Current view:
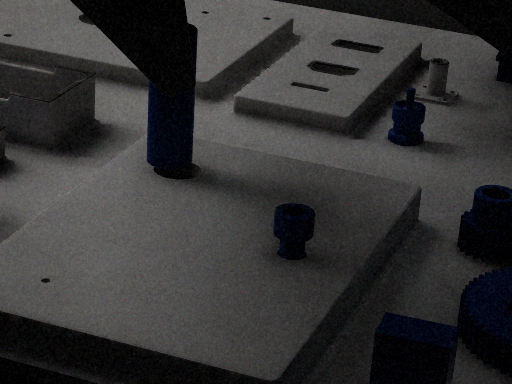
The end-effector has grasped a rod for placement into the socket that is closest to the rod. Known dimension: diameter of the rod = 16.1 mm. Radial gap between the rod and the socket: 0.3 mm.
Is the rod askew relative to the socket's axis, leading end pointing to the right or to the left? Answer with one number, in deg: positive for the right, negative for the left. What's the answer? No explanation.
1
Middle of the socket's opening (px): (178, 169)
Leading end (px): (169, 161)
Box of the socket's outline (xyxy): [154, 160, 202, 179]
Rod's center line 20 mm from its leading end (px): (171, 108)
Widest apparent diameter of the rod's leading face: 46 px
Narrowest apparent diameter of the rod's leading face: 18 px
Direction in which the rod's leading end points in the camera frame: [-0.06, 0.91, 0.41]
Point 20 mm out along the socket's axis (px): (180, 116)
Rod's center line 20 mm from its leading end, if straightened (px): (171, 108)
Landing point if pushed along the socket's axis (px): (169, 168)
